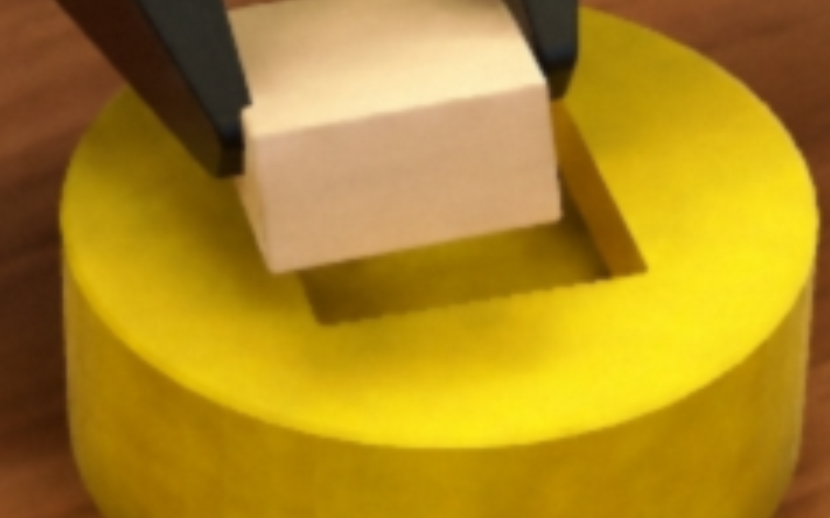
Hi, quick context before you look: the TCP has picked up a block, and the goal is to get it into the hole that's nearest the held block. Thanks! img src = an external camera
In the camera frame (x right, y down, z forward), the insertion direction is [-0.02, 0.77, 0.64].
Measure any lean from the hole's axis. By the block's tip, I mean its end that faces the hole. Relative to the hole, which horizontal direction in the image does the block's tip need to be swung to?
Left

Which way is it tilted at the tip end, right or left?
right

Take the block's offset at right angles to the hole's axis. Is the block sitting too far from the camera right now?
No

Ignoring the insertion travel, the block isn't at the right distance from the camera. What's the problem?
It's too close to the camera.

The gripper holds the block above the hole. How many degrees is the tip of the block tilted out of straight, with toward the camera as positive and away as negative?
+9°

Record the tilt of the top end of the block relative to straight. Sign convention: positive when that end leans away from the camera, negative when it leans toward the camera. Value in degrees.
9°

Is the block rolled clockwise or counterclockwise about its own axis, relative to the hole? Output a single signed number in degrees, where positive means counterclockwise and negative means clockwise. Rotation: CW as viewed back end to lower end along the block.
-4

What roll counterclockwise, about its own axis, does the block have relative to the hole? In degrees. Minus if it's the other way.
-4

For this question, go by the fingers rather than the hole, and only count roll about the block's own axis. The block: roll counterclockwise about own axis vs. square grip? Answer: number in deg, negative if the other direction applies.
-6

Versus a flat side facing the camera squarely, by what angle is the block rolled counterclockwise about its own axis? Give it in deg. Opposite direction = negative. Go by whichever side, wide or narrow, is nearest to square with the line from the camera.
8
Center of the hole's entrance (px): (439, 200)
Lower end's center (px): (388, 185)
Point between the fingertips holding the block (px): (411, 121)
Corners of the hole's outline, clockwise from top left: (235, 130), (553, 80), (651, 272), (318, 327)
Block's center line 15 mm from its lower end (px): (371, 49)
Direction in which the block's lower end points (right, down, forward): [0.10, 0.86, 0.50]

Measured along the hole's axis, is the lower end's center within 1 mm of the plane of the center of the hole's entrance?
No
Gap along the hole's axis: 8.9 mm
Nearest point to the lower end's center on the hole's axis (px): (441, 129)
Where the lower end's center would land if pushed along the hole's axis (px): (387, 256)
